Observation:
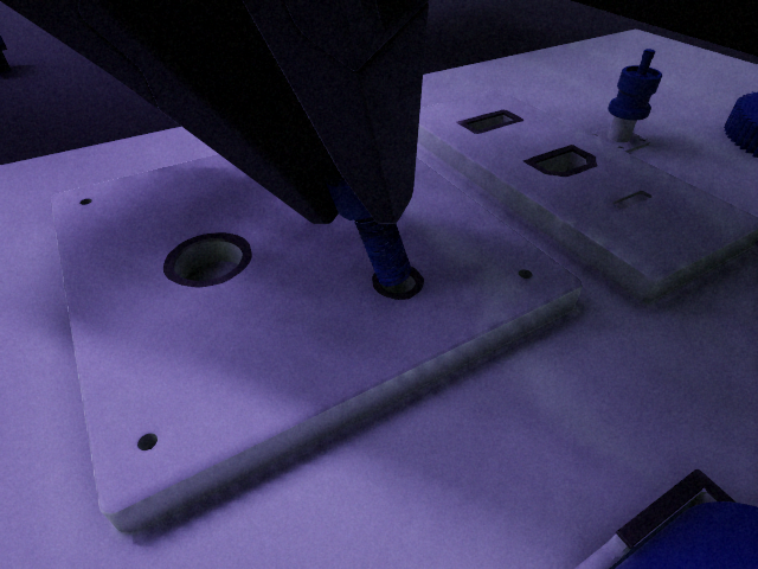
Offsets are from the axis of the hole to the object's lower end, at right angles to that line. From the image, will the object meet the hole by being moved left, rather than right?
No

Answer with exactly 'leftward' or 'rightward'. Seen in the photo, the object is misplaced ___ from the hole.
leftward

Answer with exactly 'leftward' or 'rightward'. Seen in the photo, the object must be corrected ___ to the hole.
rightward

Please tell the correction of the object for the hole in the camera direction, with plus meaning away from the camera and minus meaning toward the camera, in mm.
+2.6 mm

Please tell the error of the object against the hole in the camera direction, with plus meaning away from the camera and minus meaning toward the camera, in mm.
-2.6 mm

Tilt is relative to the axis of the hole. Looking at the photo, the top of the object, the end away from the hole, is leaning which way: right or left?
left

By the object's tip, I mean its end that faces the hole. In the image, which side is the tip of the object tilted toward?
Right
